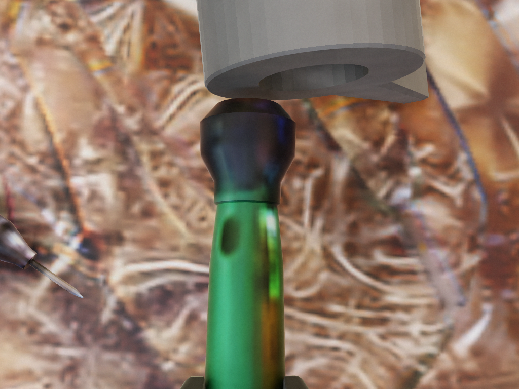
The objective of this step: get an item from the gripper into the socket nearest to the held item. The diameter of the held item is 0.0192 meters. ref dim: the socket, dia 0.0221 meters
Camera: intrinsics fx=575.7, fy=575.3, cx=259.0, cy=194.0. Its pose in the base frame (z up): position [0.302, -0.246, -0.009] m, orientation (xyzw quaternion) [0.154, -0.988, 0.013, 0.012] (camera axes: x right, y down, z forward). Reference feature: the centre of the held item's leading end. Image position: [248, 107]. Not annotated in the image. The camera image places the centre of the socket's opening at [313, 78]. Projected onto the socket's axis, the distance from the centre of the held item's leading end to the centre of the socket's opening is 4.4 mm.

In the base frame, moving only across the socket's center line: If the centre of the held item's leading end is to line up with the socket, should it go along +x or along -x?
-x
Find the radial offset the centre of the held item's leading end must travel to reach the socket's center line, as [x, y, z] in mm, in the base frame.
[-12.4, -5.4, 0.8]
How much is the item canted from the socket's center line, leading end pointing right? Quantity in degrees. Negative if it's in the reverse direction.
6
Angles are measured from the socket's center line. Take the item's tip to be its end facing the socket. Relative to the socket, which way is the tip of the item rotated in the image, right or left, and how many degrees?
Right, 6 degrees
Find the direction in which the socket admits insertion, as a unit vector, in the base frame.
[0.40, -0.92, 0.00]
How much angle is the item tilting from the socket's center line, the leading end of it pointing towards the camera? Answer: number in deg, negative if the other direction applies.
-7
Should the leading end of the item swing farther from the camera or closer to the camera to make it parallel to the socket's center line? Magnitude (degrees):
7 degrees closer
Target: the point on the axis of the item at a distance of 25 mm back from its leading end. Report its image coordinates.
[246, 231]
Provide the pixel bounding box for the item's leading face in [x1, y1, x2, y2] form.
[209, 95, 287, 117]
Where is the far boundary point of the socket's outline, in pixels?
[311, 89]
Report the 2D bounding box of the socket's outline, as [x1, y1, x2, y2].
[258, 63, 369, 90]
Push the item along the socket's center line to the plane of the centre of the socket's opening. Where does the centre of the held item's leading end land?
[246, 85]
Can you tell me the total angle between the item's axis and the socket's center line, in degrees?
9
